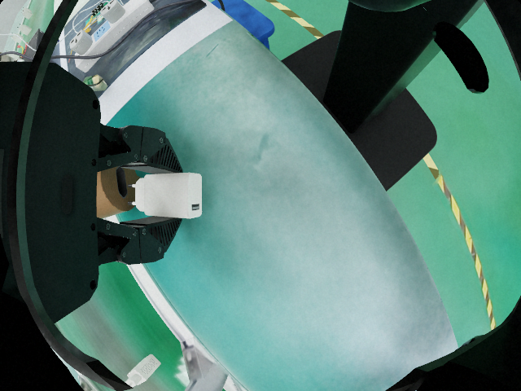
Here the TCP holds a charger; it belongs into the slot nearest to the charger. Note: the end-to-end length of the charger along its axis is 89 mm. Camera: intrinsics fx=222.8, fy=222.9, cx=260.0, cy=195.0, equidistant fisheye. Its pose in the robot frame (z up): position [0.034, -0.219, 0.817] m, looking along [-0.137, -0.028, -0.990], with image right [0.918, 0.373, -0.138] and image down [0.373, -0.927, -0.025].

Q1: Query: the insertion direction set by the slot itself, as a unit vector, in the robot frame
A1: [-0.81, -0.58, 0.00]
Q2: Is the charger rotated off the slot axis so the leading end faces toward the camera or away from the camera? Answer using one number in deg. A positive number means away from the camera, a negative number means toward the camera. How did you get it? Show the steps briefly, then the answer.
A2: Leading end at (128, 194)
50 mm back along its center line: (161, 194)
If it were straight, that would be at (164, 182)
The difference has a component of 4.7 px toward the camera
At about 0.52 px/mm, that's 4.7 / 0.52 = 9.0 mm
Its tail end leans asin(9.0 / 50) = 10° that way, so its leading end points away from the camera
=> +10
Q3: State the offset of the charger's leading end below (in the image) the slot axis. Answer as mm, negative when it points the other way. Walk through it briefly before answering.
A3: Leading end at (128, 194), slot at (121, 181)
Gap along the axis ≈ 5.1 mm
Pushed straight in, it lands at (124, 195)
Its miss has a component of 14.1 px down in the image
Scale that way ≈ 0.91 px/mm
Offset = 14.1 / 0.91 = 15.5 mm
=> +15.5
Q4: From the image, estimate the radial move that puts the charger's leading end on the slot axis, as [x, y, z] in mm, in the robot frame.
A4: [-9.0, 12.6, 2.2]
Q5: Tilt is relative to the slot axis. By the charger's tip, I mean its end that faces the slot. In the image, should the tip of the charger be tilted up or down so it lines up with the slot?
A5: down
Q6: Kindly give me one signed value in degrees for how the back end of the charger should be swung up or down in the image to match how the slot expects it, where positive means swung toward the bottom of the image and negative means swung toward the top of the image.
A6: -12°
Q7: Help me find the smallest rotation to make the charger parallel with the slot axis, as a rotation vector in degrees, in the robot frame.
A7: [-4, 5, 14]
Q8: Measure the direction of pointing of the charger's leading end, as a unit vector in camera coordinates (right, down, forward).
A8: [-0.97, -0.01, 0.25]
